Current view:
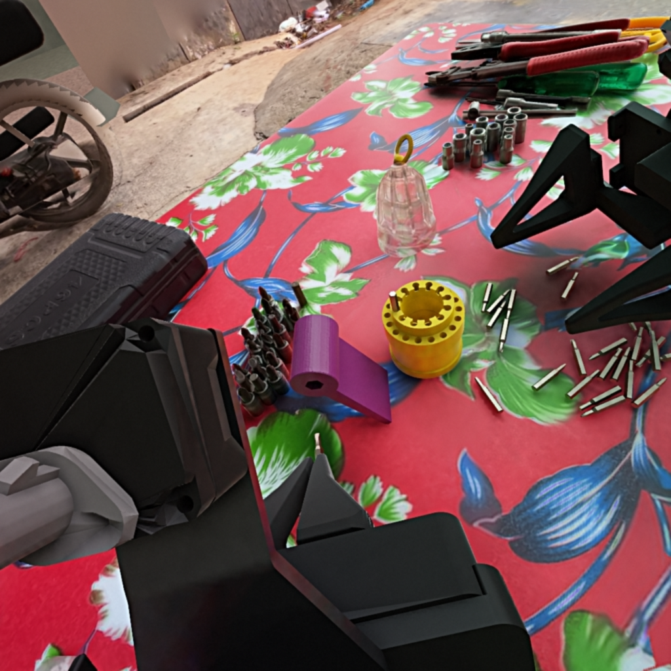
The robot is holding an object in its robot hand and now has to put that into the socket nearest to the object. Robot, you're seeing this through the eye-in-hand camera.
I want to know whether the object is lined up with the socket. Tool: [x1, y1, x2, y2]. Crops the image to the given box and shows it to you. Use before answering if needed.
[250, 340, 400, 490]
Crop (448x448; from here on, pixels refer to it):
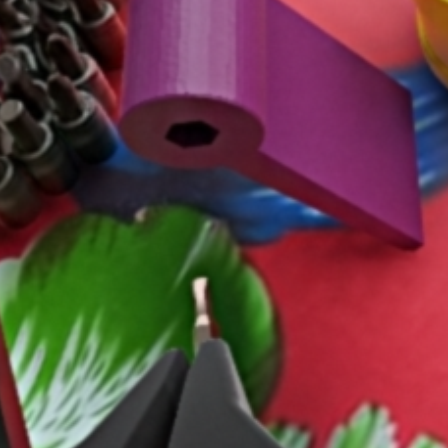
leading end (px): [199, 279]
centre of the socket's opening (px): [192, 134]
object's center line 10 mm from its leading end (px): [206, 335]
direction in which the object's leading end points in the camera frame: [-0.14, -0.74, 0.66]
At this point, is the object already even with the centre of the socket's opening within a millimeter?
no
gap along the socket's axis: 29 mm
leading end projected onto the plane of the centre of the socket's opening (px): [204, 125]
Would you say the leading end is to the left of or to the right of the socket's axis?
right
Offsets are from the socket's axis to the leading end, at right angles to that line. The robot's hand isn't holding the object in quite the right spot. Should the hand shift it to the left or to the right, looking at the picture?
It should shift it to the left.
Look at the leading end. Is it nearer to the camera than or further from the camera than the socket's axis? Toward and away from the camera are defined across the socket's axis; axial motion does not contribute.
nearer
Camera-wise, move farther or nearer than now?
Farther
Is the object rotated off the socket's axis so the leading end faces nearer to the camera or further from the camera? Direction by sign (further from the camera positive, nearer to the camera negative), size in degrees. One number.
5
